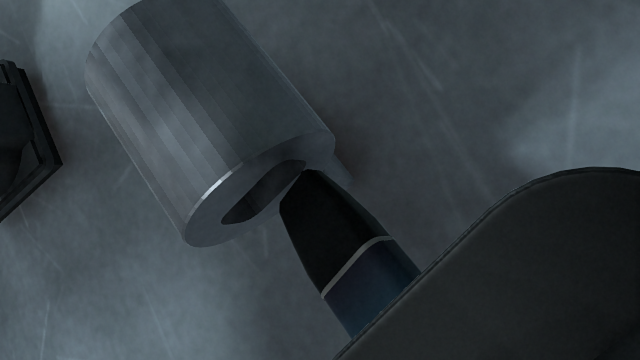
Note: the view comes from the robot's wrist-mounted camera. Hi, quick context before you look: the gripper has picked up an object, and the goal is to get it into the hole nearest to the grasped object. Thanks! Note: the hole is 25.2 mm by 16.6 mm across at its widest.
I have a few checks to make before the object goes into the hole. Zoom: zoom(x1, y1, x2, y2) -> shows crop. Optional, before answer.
zoom(220, 90, 460, 330)
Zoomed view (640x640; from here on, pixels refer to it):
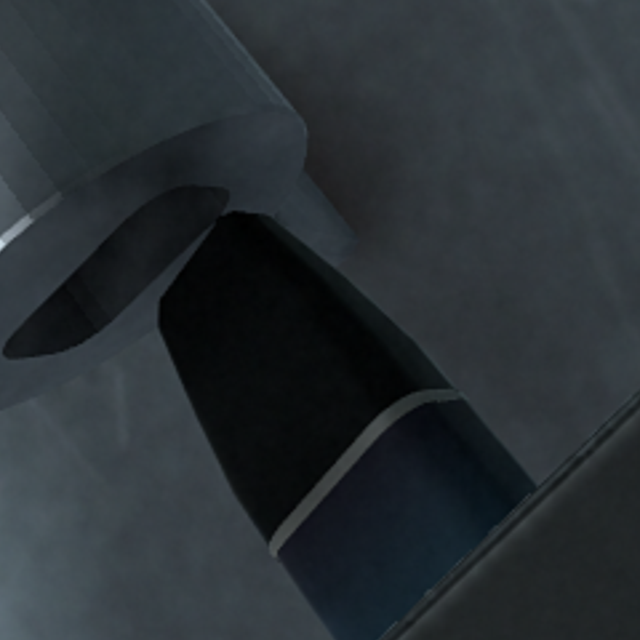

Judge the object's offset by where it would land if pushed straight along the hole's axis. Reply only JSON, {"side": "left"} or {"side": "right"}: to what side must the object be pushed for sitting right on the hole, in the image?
{"side": "left"}

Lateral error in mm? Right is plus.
7.4 mm
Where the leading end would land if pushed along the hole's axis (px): [187, 239]
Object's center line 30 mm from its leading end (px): [386, 500]

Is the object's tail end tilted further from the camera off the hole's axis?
No

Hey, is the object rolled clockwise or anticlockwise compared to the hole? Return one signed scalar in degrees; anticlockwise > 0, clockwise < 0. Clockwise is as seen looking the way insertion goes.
+7.3

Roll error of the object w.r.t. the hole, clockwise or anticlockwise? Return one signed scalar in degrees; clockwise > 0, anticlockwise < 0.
-7.3

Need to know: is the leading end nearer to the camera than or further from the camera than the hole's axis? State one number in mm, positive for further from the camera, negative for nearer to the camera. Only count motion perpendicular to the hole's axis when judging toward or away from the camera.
+3.8

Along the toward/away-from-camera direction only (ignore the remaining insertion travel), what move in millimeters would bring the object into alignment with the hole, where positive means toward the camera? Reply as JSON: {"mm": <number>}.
{"mm": 3.8}
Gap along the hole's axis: 2.7 mm
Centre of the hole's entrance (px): [118, 274]
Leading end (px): [203, 260]
